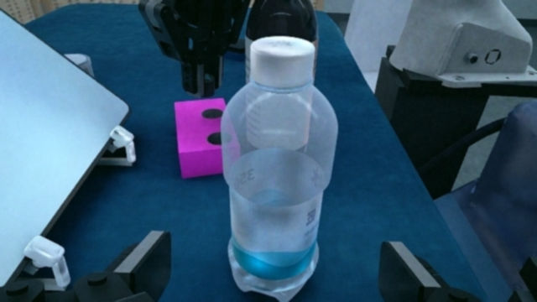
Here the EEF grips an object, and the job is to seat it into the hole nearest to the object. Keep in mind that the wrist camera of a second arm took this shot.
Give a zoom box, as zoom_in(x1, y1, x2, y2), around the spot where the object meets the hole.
zoom_in(130, 60, 230, 160)
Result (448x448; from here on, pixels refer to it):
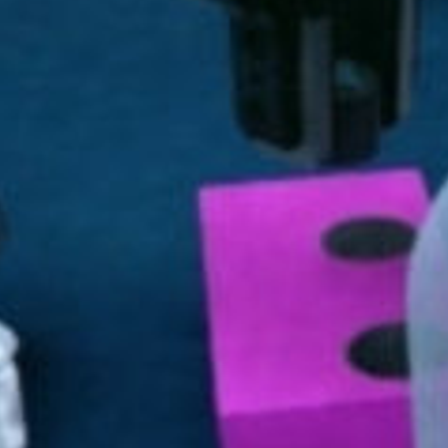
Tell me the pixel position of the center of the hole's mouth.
[370, 238]
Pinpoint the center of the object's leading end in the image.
[333, 146]
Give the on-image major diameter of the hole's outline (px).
94
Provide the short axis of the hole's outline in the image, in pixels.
43
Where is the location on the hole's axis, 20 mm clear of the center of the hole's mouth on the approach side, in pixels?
[365, 164]
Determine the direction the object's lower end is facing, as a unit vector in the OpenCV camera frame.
[-0.09, 0.81, 0.58]
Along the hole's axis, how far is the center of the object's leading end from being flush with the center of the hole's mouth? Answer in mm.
24.0 mm
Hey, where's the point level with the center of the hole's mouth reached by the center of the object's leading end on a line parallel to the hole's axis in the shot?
[340, 235]
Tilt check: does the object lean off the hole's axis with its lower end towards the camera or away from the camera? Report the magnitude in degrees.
2.8° away
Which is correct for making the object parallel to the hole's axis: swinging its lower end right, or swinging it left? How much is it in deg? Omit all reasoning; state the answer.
3.4° right
